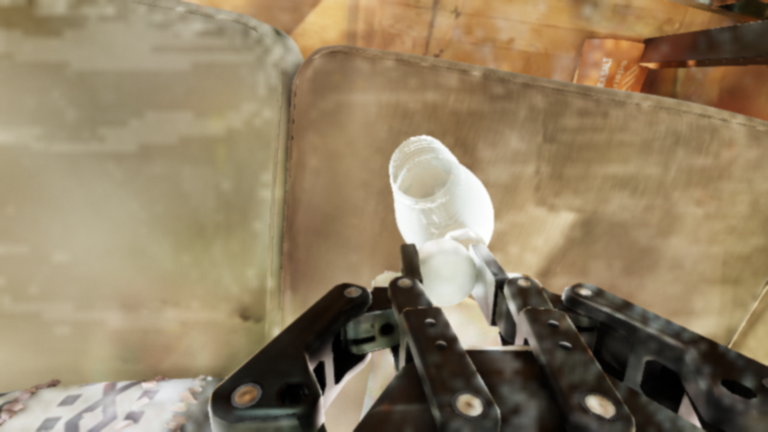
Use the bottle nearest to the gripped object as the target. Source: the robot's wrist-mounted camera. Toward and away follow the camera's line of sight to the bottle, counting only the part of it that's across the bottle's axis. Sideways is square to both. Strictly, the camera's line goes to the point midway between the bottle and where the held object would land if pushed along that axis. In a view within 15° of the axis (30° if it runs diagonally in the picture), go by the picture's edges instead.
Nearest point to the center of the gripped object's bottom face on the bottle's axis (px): (468, 264)
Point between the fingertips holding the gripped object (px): (440, 262)
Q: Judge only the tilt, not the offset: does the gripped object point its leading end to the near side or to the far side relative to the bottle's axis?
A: Far side
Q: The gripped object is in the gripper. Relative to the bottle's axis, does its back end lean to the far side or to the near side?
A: Near side
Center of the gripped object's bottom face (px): (441, 267)
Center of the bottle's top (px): (464, 257)
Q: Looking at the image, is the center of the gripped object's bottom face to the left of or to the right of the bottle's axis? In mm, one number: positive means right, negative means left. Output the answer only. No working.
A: -13
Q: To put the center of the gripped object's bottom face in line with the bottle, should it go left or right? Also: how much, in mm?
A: 13 mm right
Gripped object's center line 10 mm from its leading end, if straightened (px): (444, 278)
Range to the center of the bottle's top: 18.0 cm
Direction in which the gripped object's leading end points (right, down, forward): [-0.02, -0.26, 0.97]
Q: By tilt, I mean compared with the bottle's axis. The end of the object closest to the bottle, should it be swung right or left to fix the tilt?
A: It should be swung right.
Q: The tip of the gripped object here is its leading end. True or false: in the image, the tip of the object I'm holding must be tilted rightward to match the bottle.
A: True
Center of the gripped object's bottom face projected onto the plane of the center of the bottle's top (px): (438, 259)
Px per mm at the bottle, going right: 2.0
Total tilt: 7°
